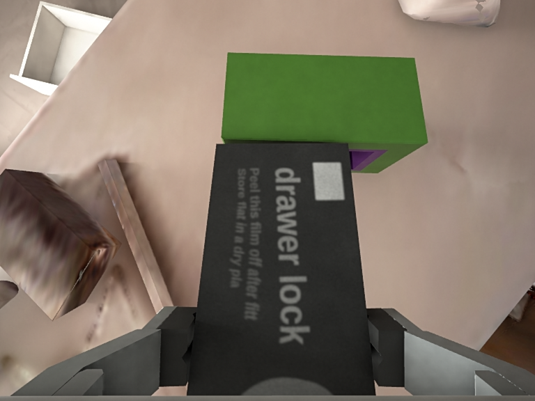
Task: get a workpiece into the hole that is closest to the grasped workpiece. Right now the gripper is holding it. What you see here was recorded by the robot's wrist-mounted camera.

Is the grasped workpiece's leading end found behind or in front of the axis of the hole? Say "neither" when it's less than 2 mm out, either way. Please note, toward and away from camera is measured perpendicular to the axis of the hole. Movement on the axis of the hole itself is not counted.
in front
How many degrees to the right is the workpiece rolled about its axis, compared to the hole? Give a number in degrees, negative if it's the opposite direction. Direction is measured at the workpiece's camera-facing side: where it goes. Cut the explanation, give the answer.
1
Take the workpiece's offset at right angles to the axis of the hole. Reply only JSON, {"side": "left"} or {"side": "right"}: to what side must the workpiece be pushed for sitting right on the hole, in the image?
{"side": "right"}
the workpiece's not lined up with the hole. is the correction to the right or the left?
to the right
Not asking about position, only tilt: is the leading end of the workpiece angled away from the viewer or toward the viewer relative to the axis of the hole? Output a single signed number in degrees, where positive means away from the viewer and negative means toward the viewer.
-2
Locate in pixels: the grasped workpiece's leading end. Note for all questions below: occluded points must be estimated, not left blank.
[280, 152]
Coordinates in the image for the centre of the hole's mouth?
[308, 160]
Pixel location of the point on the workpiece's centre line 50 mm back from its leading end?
[280, 266]
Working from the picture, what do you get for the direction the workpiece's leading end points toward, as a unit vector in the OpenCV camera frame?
[0.01, -0.98, 0.18]
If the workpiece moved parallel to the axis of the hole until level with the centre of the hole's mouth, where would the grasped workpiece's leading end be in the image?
[280, 143]
